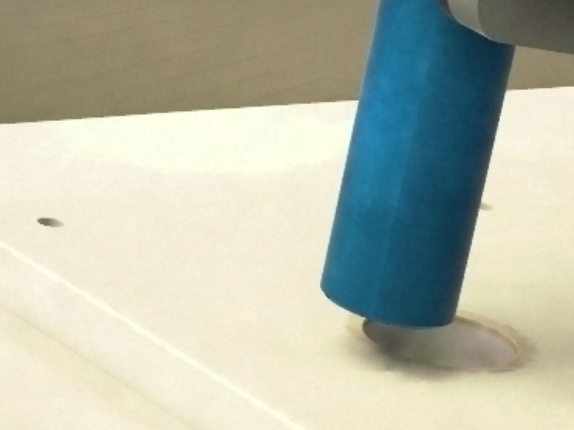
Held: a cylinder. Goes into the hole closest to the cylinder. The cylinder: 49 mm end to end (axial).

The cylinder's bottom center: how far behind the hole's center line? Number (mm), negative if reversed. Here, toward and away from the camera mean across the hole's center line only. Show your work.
Bottom at [385, 307], hole at [440, 337]
Gap along the axis ≈ 5.7 mm
Pushed straight in, it lands at [377, 355]
Its miss has a component of 28.2 px toward the viewer
Scale that way ≈ 2.94 px/mm
Offset = 28.2 / 2.94 = 9.6 mm
Answer: -9.6
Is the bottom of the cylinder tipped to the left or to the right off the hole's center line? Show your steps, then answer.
Bottom at [385, 307]
30 mm back along its center line: [444, 45]
If it were straight, that would be at [430, 46]
The difference has a component of 13.1 px to the right
At about 9.28 px/mm, that's 13.1 / 9.28 = 1.4 mm
Its top leans asin(1.4 / 30) = 3° that way, so its bottom points to the left
Answer: Left
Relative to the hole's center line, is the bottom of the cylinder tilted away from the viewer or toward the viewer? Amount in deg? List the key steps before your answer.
Bottom at [385, 307]
30 mm back along its center line: [444, 45]
If it were straight, that would be at [430, 46]
The difference has a component of 4.4 px away from the viewer
At about 2.37 px/mm, that's 4.4 / 2.37 = 1.9 mm
Its top leans asin(1.9 / 30) = 4° that way, so its bottom points toward the viewer
Answer: Toward, 4°
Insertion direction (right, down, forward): [-0.15, 0.91, 0.39]
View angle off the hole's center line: 71°
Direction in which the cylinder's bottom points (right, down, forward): [-0.20, 0.92, 0.33]
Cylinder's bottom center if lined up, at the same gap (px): [449, 290]
